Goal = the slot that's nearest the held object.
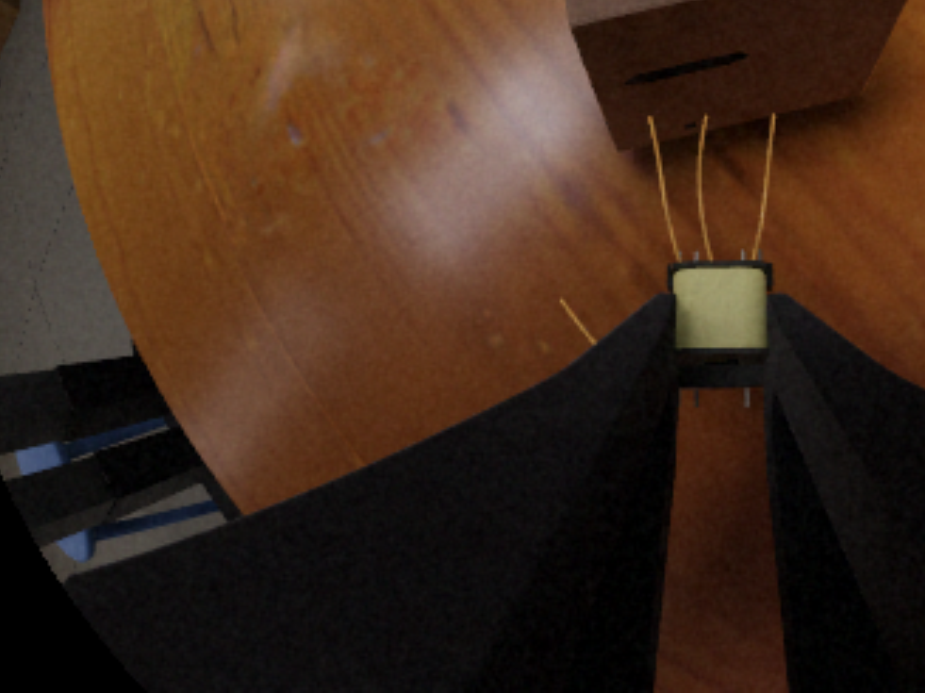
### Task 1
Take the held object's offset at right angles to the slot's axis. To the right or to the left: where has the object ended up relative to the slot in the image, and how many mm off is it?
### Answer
To the right, 2.0 mm
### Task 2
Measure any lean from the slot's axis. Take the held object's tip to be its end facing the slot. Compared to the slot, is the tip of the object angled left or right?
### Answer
Right.
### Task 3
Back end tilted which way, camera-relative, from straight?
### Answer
Toward the camera.
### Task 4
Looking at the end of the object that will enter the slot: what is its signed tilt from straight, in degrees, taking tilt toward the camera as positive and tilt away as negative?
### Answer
-10°
